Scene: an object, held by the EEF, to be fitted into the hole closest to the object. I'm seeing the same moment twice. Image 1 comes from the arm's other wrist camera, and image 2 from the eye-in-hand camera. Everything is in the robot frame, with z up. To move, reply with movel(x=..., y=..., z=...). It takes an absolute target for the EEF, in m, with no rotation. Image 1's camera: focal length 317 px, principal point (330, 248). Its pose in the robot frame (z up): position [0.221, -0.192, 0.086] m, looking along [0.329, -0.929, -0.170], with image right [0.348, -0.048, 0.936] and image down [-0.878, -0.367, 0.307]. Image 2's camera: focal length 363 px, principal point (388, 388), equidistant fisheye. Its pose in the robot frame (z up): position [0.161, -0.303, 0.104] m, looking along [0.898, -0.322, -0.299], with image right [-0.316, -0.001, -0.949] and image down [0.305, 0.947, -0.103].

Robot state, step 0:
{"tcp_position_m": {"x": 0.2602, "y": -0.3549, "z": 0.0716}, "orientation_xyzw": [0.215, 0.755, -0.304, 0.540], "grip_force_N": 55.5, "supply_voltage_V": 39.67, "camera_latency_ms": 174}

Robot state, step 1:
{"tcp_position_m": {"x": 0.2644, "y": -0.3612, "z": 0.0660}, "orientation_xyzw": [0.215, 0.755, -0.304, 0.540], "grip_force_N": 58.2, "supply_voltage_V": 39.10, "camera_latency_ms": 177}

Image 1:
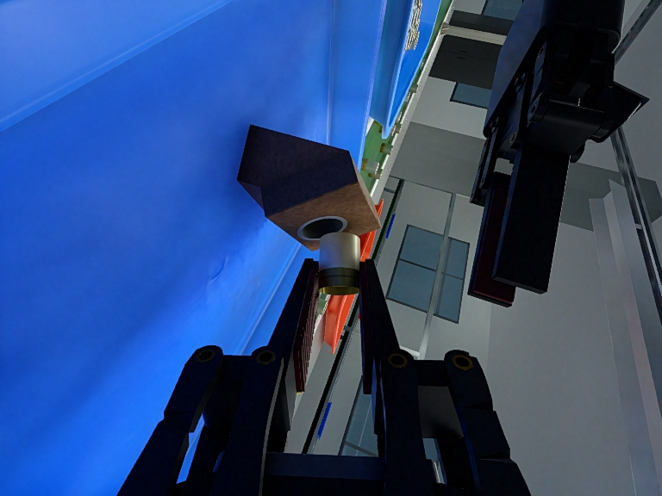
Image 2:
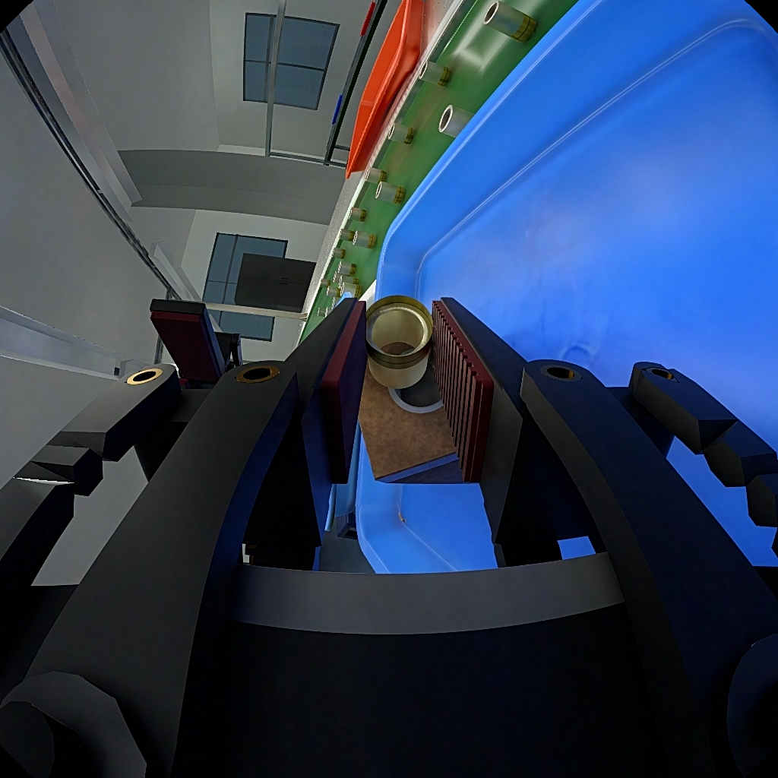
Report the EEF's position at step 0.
{"x": 0.2602, "y": -0.3549, "z": 0.0716}
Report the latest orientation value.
[0.215, 0.755, -0.304, 0.540]
